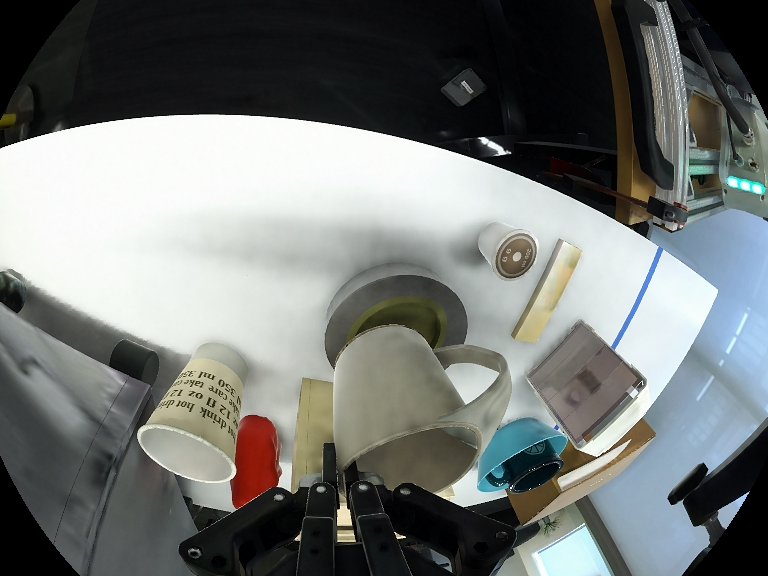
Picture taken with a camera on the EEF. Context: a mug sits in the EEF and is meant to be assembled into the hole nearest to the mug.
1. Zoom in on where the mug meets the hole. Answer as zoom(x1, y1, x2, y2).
zoom(240, 220, 500, 480)
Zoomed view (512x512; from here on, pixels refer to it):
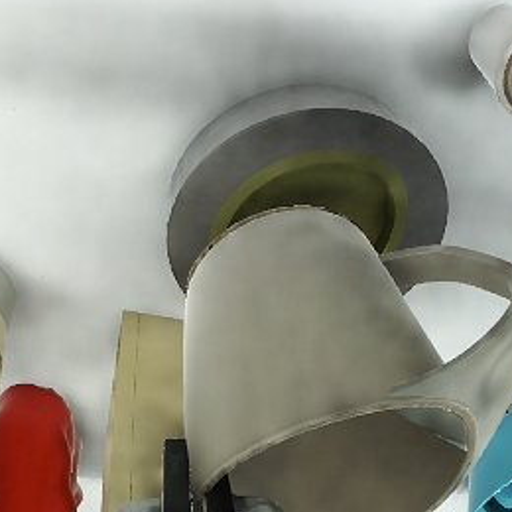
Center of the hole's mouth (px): (313, 241)
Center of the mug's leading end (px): (282, 288)
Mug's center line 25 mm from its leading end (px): (293, 328)
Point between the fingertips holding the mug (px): (193, 463)
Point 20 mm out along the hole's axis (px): (322, 269)
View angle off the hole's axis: 40°
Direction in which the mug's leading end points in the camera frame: [-0.17, -0.39, 0.90]
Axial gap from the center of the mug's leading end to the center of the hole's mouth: 29 mm
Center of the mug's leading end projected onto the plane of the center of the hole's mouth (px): (272, 246)
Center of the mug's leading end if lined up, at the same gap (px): (327, 283)
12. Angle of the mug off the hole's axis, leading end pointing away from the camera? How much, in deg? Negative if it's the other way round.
4
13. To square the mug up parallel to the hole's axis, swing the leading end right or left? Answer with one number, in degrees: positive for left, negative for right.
-1
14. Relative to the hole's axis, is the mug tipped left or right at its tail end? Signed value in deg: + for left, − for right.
-1
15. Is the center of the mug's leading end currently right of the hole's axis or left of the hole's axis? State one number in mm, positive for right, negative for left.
-19
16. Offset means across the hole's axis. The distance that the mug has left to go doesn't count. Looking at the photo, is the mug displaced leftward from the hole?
Yes
